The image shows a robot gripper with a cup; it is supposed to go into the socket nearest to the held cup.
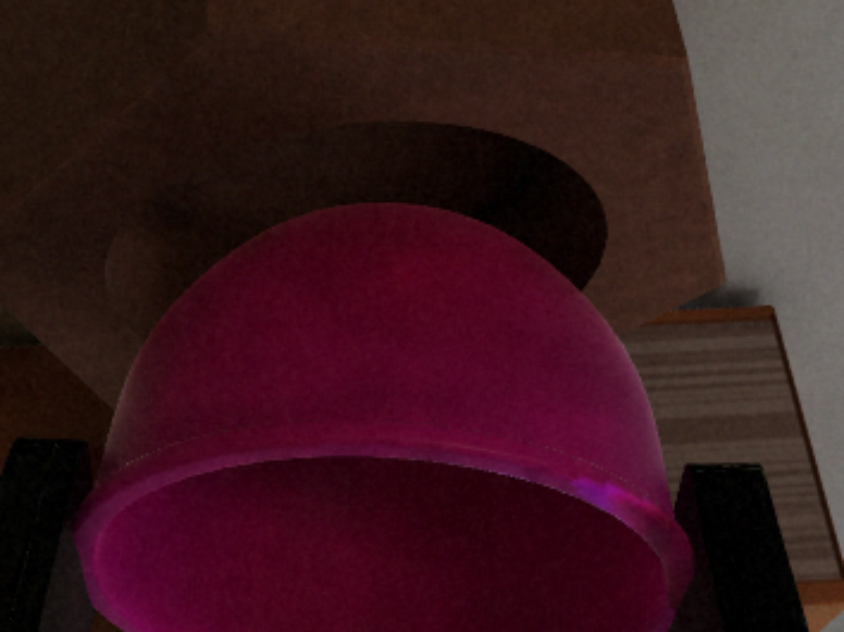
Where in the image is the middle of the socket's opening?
(355, 271)
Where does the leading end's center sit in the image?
(388, 294)
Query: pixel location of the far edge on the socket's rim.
(370, 381)
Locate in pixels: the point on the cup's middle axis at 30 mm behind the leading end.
(377, 549)
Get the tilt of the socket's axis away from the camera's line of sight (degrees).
59.5 degrees
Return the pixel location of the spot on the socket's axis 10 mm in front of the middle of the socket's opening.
(364, 350)
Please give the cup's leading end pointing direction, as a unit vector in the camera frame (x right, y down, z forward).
[0.08, -0.82, 0.56]
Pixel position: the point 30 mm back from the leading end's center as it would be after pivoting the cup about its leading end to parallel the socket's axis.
(421, 558)
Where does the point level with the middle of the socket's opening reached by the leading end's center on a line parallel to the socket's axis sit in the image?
(382, 253)
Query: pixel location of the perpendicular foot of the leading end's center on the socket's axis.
(360, 312)
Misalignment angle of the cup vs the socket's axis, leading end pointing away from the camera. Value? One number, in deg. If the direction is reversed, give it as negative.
5.2
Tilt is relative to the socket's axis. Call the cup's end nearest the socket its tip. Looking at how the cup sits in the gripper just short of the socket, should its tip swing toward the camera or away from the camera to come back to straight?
Its tip should swing 5.2° toward the camera.
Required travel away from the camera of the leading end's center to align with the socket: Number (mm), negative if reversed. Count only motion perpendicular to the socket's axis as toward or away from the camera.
3.2
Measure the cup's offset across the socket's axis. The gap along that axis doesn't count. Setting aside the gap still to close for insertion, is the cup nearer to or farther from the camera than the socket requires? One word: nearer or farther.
nearer
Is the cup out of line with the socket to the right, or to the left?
right
